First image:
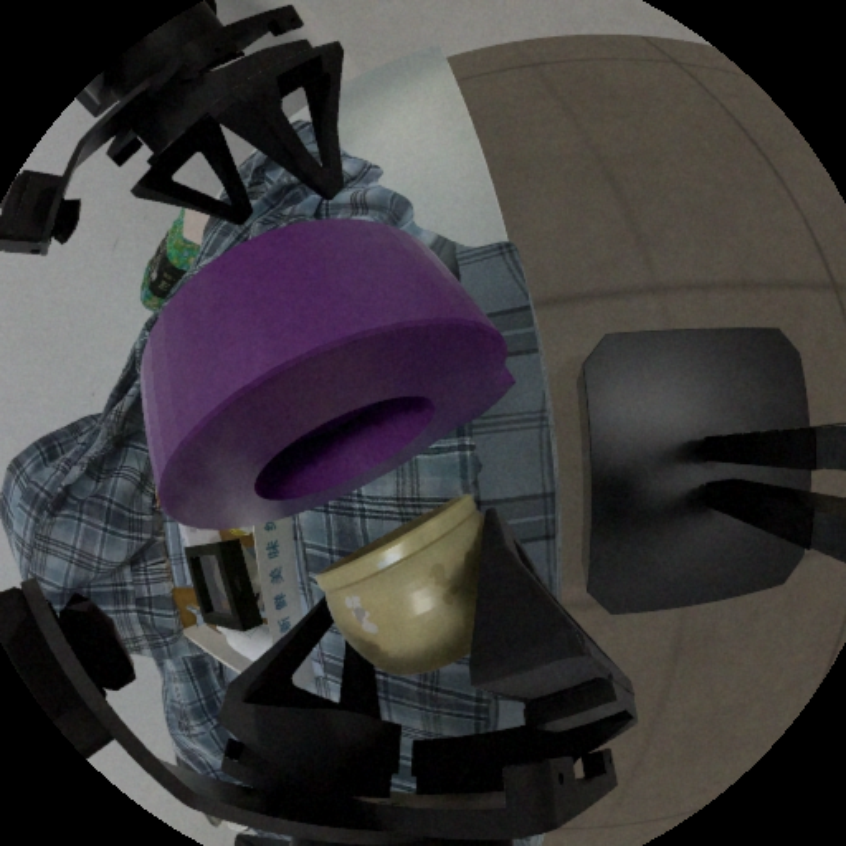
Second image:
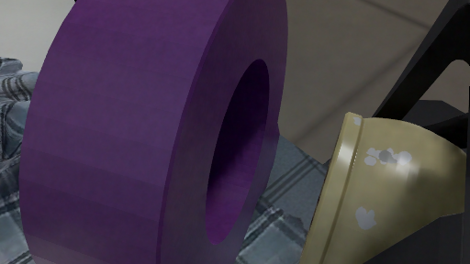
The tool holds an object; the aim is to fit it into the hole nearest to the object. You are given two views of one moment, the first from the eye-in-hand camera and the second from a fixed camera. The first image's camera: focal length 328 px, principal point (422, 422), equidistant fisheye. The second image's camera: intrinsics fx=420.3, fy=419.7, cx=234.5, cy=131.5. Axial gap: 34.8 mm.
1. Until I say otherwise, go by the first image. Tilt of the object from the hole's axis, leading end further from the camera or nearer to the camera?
nearer

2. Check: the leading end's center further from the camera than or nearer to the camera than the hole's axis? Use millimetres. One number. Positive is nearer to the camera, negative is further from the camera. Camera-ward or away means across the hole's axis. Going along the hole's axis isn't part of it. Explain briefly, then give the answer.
The first image: leading end at (391, 534), hole at (348, 455)
The second image: leading end at (319, 195), hole at (242, 152)
Let g be the gap along the axis, d the offset away from the first image's camera, and s the offset to the right in the first image
s ≈ 0.5 mm
In the first image it looks 36.2 mm out along the axis: 0.96 g + 0.29 d = 36.2
In the second image it looks 9.1 mm across the axis (down is positive): 0.94 d - 0.35 s = 9.1
Solving: g = 34.7 mm, d = 9.9 mm
Answer: -9.9

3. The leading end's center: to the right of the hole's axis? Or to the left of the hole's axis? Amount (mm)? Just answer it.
right, 0.5 mm
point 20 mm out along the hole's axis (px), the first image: (371, 500)
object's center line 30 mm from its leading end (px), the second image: (395, 219)
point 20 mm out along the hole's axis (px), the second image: (288, 163)
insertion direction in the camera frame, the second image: [-0.94, -0.23, 0.26]
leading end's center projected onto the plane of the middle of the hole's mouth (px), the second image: (239, 173)
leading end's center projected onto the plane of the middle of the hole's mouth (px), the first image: (352, 461)

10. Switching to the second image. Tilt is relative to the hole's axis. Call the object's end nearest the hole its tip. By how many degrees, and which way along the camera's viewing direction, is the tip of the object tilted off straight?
2° toward the camera

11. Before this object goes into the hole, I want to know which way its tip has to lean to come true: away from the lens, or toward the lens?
Away from the lens

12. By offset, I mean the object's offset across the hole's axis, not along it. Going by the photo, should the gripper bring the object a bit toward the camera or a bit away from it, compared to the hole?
A bit toward the camera, 4.2 mm.

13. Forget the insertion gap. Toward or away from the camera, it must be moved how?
Toward the camera
